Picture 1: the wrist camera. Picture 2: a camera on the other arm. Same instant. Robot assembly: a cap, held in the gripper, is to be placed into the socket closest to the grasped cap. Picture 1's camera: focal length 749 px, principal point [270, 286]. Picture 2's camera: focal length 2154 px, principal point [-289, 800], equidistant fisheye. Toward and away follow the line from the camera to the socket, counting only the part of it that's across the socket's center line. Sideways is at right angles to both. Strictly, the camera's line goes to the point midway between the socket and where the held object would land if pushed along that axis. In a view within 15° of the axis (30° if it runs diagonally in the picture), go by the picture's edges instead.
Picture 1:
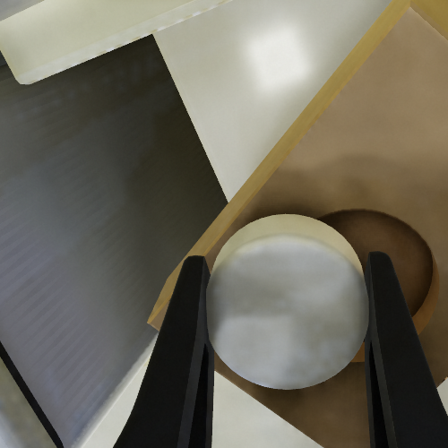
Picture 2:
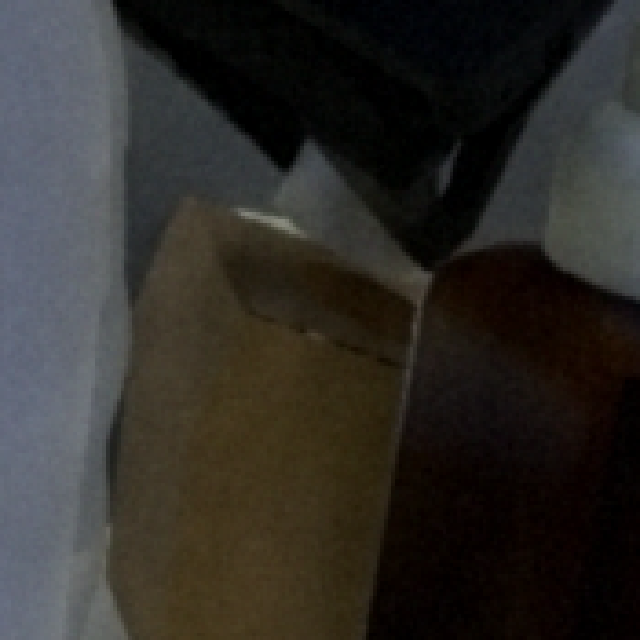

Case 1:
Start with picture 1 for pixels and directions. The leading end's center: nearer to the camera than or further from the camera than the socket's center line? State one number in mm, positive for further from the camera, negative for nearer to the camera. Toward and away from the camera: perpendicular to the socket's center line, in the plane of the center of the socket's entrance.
-3.0
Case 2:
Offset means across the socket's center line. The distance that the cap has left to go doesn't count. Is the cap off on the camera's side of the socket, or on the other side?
the camera's side
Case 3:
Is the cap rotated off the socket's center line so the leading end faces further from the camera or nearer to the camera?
Further
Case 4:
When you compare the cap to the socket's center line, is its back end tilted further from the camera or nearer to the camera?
Nearer
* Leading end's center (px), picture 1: [287, 289]
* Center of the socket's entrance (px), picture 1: [355, 288]
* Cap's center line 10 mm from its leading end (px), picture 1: [286, 306]
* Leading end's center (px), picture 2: [343, 241]
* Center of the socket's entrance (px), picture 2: [376, 306]
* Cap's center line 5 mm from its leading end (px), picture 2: [355, 219]
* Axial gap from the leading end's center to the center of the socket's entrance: 6.4 mm
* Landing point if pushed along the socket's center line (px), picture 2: [329, 270]
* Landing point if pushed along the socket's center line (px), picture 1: [288, 277]
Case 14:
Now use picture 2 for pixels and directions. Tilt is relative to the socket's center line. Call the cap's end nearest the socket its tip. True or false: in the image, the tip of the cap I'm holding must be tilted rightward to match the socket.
True
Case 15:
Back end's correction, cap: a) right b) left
b
